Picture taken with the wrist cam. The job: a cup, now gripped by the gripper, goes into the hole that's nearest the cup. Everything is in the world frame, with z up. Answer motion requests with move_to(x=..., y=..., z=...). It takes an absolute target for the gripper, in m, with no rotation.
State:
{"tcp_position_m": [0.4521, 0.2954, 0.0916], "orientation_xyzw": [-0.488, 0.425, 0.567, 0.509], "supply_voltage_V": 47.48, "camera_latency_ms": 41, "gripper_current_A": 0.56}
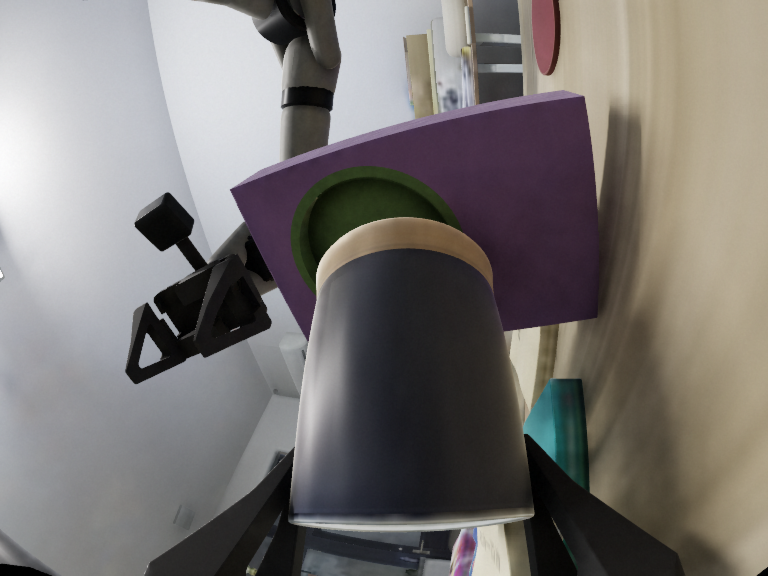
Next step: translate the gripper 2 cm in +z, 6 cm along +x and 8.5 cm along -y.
move_to(x=0.5121, y=0.2104, z=0.1116)
